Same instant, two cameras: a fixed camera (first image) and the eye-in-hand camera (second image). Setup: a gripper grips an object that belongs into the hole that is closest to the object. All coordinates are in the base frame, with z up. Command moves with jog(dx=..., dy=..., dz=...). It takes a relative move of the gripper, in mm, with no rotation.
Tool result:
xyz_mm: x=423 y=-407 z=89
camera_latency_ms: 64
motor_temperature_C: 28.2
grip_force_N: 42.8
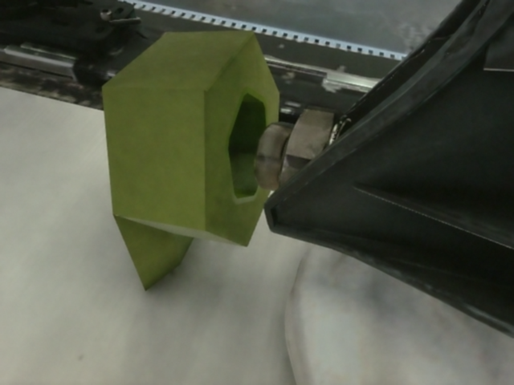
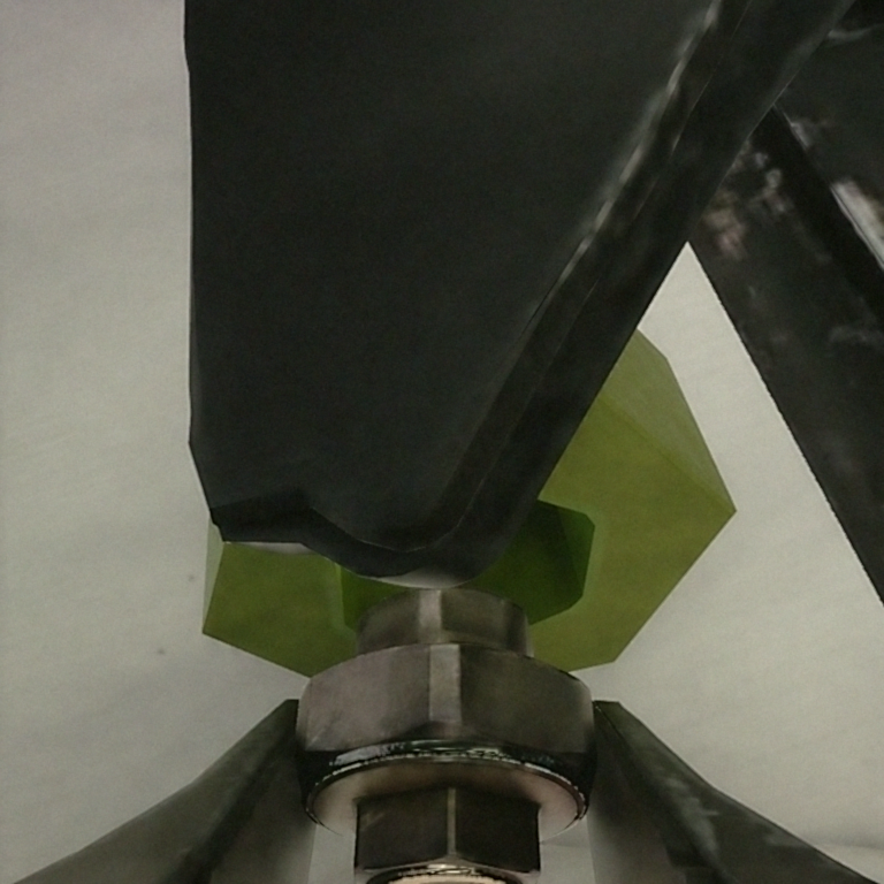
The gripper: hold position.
jog(dx=0, dy=0, dz=0)
